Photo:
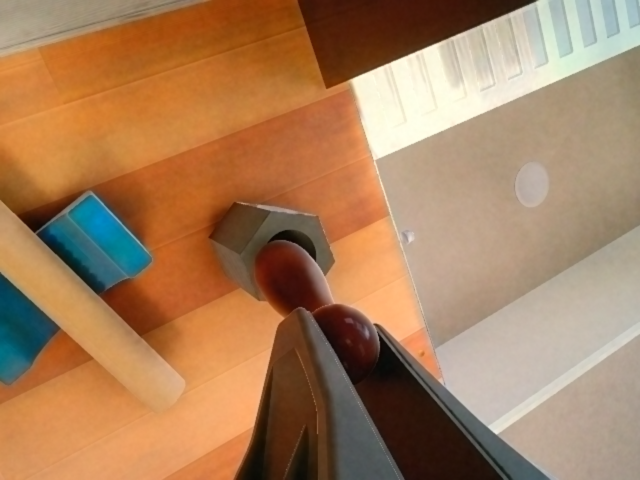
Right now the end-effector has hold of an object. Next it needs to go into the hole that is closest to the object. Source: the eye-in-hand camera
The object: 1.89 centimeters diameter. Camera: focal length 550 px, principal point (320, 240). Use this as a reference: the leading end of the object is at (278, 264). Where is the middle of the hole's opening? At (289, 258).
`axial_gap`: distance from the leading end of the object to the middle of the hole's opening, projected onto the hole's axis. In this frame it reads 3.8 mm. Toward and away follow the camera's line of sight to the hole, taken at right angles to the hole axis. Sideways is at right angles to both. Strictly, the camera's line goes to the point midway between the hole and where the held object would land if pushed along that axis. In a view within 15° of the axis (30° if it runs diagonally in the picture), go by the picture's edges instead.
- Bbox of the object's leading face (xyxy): [252, 238, 303, 288]
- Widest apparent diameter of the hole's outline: 58 px
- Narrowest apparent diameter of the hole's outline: 53 px
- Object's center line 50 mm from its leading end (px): (321, 321)
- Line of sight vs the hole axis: 23°
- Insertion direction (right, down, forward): [-0.41, -0.13, 0.90]
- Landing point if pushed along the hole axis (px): (274, 262)
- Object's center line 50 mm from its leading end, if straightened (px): (347, 297)
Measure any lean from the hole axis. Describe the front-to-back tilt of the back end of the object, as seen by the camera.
Leaning toward the camera
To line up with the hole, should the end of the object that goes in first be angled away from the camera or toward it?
toward
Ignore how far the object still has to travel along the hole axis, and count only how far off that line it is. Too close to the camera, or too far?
Too close.
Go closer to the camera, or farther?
Farther.
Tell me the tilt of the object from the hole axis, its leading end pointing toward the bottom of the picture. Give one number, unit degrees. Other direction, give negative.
-9
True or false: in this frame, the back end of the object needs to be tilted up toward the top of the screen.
True
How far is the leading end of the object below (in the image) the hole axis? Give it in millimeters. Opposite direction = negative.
3.4
